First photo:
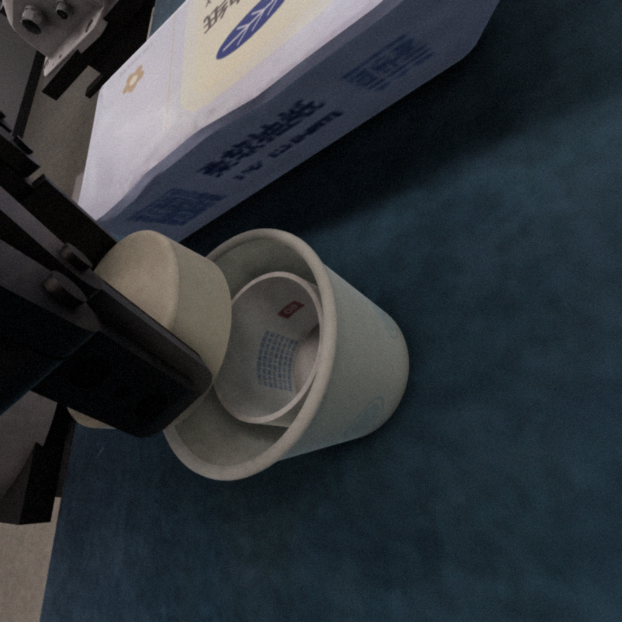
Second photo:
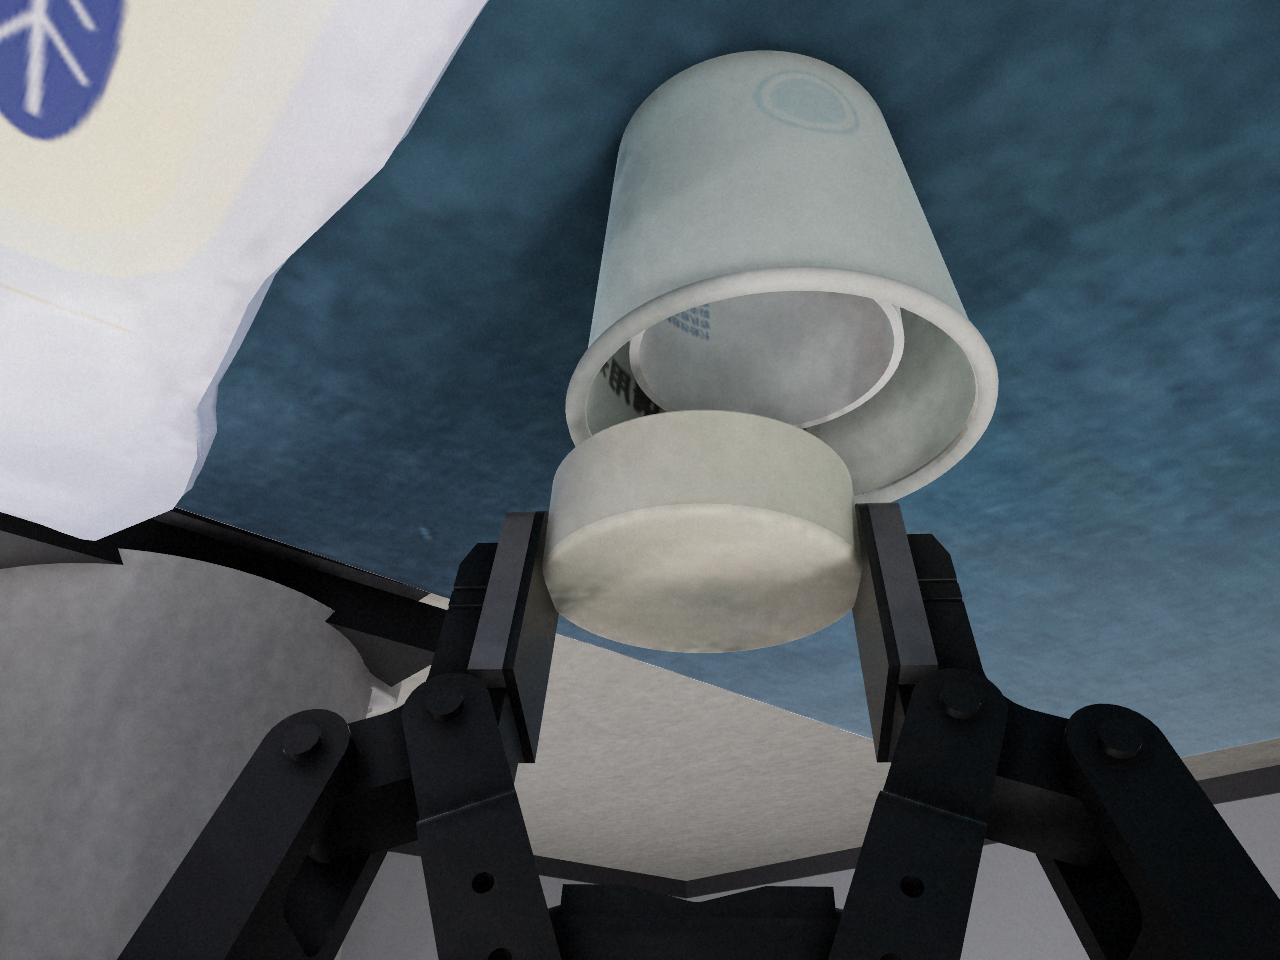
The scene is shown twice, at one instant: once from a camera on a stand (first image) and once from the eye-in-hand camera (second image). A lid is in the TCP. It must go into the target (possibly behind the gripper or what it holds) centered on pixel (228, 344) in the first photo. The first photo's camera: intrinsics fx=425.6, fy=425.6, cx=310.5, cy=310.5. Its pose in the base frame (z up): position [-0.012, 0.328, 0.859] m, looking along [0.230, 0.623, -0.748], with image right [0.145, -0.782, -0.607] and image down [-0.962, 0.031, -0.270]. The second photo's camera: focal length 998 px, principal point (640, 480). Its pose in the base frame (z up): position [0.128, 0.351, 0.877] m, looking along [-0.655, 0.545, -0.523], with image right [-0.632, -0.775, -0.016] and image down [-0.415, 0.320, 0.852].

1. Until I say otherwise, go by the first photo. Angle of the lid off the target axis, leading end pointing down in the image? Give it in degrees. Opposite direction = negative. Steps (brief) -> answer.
Leading end at (171, 339)
10 mm back along its center line: (141, 330)
If it were straight, that would be at (141, 331)
The difference has a component of 0.5 px up in the image
At about 3.57 px/mm, that's 0.5 / 3.57 = 0.1 mm
Its tail end leans asin(0.1 / 10) = 1° that way, so its leading end points down in the image
Final answer: 1

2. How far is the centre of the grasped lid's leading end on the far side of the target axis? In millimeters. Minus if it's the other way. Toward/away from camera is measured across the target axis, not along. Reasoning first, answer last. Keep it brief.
The first photo: leading end at (171, 339), target at (228, 344)
The second photo: leading end at (700, 496), target at (777, 426)
Let g be the gap along the axis, d the offset away from the first photo's camera, and s the offset downward in the first photo
s ≈ 2.8 mm
In the first photo it looks 16.7 mm out along the axis: 0.77 g + 0.64 d - 0.01 s = 16.7
In the second photo it looks -14.4 mm across the axis (right is positive): -0.93 d + 0.37 s = -14.4
Solving: g = 7.9 mm, d = 16.6 mm
Final answer: 16.6

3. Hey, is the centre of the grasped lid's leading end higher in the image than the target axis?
no

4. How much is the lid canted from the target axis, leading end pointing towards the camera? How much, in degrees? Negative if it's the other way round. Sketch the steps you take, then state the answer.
If it were straight, the lid would be seen about 57° from end-on
It's seen about 58° from end-on
Its tail end leans 58 - 57 = 1° farther from the camera, so its leading end points closer to the camera
Final answer: 1
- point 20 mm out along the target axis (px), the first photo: (169, 327)
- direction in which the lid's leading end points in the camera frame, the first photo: [0.61, 0.28, 0.74]
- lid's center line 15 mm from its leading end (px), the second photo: (701, 571)
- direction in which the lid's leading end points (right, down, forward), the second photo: [0.03, -0.85, 0.53]
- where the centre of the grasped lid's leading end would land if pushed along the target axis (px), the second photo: (700, 459)
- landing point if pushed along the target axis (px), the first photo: (192, 344)

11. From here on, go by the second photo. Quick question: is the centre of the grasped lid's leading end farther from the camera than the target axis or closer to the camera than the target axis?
farther
